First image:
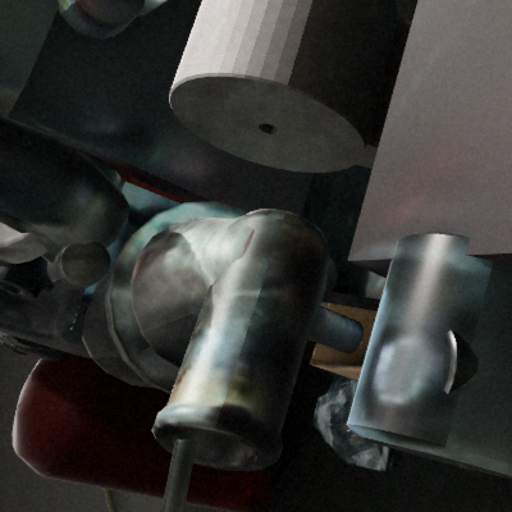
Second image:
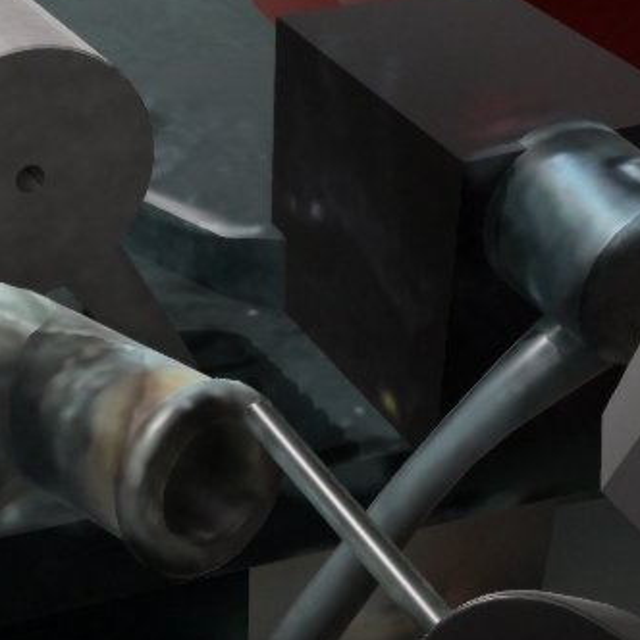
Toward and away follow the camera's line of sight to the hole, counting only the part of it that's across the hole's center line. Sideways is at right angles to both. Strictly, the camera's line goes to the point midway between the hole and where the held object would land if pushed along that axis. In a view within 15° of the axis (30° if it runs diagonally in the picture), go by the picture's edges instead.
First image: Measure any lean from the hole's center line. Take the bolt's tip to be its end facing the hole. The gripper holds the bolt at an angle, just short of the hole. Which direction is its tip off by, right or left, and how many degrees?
Left, 5 degrees

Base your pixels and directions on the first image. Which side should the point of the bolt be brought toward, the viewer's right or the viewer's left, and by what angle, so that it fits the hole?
The viewer's right, 5°

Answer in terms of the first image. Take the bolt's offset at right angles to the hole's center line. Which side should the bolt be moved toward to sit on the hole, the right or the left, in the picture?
left

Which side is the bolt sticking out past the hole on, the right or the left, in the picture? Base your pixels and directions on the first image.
right
